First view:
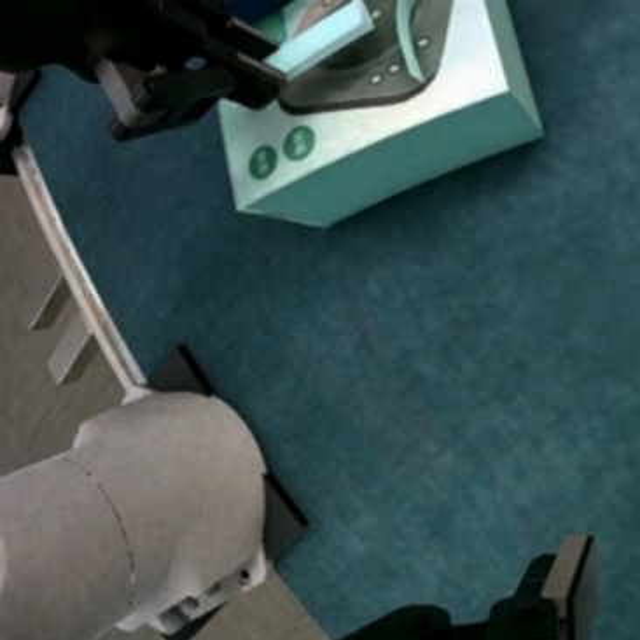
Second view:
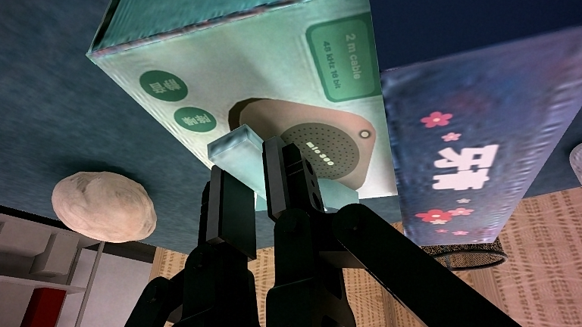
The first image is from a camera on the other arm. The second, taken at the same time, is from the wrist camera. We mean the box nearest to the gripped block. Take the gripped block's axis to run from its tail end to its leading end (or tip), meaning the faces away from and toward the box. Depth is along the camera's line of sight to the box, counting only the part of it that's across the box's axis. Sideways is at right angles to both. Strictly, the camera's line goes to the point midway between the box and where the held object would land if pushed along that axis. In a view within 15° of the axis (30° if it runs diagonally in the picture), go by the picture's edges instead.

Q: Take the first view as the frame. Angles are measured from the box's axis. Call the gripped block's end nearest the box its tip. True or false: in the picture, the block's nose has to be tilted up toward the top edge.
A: True
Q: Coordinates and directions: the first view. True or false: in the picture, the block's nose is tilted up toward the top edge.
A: False
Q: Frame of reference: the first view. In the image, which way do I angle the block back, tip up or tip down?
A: Tip up
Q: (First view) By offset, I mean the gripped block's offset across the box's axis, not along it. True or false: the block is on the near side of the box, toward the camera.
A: False
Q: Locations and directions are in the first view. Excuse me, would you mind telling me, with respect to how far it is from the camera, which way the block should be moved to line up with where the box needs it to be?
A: Nearer the camera
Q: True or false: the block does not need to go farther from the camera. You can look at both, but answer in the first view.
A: True
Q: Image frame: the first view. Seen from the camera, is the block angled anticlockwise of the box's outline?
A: Yes
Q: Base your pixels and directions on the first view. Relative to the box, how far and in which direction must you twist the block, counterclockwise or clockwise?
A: Twist it 9° clockwise.
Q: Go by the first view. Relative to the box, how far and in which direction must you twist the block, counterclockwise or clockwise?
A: Twist it 9° clockwise.
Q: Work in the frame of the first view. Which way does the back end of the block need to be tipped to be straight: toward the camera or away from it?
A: The back end needs to be tipped toward the camera.
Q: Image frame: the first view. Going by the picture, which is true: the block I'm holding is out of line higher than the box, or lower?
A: lower
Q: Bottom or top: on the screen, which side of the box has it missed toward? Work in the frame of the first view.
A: bottom
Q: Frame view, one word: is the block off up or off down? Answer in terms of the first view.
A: down
